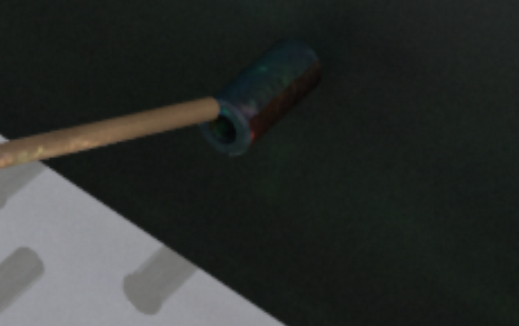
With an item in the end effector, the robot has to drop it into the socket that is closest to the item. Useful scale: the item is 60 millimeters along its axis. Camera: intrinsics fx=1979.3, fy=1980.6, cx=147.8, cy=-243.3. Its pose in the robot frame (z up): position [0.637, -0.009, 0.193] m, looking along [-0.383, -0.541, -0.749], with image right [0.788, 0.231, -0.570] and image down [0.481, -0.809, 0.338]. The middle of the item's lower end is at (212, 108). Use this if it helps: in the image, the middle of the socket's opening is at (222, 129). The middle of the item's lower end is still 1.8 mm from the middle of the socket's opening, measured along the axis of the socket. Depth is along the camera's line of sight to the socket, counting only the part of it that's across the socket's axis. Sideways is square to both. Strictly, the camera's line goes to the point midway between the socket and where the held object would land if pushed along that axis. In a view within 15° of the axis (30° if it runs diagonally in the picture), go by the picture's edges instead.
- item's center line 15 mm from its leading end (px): (102, 133)
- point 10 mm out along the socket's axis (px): (167, 178)
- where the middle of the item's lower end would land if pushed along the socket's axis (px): (222, 99)
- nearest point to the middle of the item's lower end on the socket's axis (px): (213, 137)
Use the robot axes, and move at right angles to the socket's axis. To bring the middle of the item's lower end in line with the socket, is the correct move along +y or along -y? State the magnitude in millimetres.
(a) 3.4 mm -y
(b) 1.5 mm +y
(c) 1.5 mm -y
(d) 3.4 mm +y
a
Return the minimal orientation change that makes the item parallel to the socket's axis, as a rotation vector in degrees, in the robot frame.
[10, 17, 0]
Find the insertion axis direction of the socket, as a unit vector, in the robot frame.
[0.00, 0.00, -1.00]
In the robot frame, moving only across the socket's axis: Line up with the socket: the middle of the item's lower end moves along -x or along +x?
+x
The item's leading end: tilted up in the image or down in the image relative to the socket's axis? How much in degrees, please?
19° down
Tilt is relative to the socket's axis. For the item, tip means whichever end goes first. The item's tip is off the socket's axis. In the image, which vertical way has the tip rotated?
Down
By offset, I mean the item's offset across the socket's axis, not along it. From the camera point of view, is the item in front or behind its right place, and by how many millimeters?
In front, 2.7 mm
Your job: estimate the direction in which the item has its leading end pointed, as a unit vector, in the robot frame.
[0.29, -0.18, -0.94]
